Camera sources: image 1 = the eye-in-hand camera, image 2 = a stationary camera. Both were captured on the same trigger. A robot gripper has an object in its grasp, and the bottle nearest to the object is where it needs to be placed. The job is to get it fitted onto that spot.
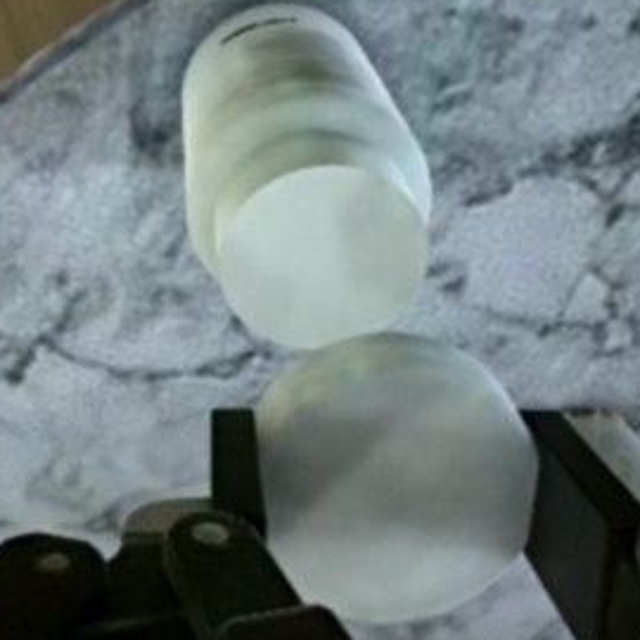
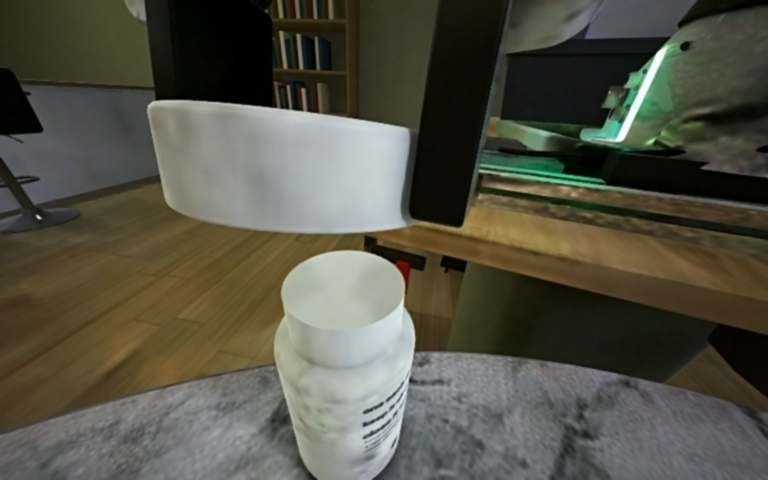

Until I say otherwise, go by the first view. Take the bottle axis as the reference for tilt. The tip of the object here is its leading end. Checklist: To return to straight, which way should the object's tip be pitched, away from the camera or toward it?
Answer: The tip should be pitched 9° toward the camera.
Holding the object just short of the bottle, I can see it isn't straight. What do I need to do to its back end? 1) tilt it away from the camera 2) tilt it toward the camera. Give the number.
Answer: 1
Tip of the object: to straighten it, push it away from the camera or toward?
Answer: Toward
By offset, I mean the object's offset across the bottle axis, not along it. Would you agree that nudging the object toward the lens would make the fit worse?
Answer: No
